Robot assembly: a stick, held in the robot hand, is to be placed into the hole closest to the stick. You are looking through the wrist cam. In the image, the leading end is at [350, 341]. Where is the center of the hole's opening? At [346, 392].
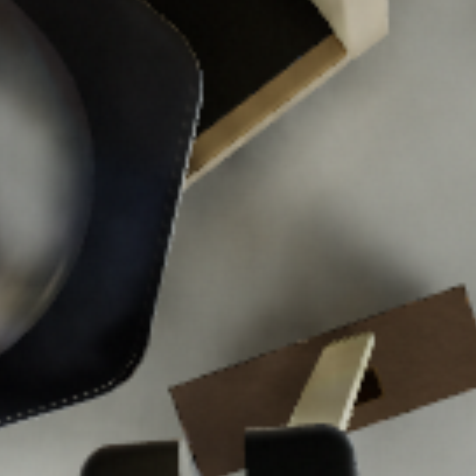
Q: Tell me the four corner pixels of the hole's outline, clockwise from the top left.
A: [308, 389], [373, 366], [384, 395], [318, 418]
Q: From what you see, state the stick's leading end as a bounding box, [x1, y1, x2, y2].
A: [326, 329, 375, 353]
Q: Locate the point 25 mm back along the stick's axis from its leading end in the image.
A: [339, 369]
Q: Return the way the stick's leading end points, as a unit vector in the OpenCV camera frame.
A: [0.09, -0.16, 0.98]
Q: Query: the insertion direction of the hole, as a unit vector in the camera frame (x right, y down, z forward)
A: [0.05, 0.01, 1.00]
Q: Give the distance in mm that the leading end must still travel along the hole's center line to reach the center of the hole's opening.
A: Can't tell exactly from nearly end-on: probably 0 to 10 mm. A side view would help.
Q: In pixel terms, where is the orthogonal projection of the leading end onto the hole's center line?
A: [345, 392]
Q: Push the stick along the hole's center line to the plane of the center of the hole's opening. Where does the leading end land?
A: [351, 342]
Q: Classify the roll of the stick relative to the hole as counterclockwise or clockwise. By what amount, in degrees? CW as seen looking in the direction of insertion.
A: 2° clockwise
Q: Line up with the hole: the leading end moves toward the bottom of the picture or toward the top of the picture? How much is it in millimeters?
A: 7 mm down
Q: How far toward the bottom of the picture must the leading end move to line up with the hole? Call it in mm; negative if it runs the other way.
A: 7
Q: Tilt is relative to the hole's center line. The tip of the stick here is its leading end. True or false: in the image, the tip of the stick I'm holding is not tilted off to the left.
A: True
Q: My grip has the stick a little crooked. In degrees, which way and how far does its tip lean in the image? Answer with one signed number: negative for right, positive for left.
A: -2°
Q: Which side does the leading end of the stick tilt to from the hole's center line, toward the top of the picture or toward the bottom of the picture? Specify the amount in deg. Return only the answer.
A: 10° up
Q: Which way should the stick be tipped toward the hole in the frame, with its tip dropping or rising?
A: dropping
